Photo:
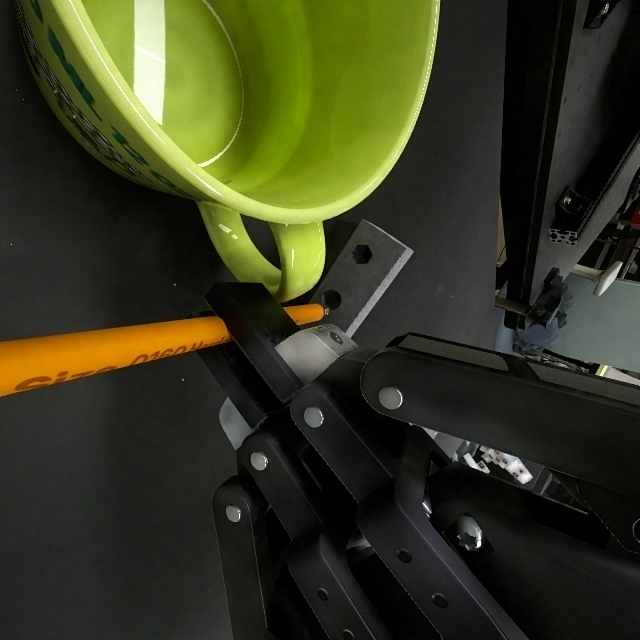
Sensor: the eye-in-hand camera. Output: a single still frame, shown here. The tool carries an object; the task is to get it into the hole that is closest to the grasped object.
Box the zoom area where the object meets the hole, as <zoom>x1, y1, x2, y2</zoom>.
<zoom>290, 260, 390, 360</zoom>
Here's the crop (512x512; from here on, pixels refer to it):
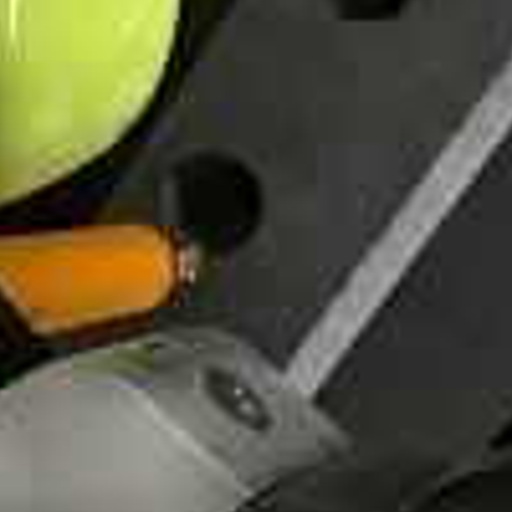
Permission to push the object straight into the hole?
No. Tilt the object's back end 5.3 degrees down in the image and 2.6 degrees toward the camera, pivoting on its leading end. Move the object 0.0037 m up in the image and 0.0037 m toward the camera. Then slide it straight in.
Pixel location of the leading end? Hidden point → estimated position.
(184, 257)
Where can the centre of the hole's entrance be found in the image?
(211, 204)
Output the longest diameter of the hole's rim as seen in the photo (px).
106
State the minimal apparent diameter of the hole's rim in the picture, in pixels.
99
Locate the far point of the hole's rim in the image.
(166, 222)
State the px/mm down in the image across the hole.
10.5
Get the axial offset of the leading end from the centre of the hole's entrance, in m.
0.0025
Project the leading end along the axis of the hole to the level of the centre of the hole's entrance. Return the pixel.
(192, 253)
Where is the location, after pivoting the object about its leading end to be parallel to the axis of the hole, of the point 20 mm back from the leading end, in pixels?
(103, 292)
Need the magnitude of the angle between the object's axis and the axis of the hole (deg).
5.8
